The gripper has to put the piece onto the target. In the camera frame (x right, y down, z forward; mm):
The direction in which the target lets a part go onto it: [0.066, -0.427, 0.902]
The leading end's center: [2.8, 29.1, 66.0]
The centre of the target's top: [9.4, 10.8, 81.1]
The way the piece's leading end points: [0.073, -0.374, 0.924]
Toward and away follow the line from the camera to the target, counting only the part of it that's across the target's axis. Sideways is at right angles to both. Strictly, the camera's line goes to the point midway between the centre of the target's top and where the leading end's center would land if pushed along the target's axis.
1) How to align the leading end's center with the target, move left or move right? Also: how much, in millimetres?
5.6 mm right
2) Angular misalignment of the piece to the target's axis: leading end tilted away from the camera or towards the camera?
Away
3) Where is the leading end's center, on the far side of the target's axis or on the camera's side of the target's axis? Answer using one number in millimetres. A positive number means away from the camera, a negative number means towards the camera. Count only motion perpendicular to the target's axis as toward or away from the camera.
9.8
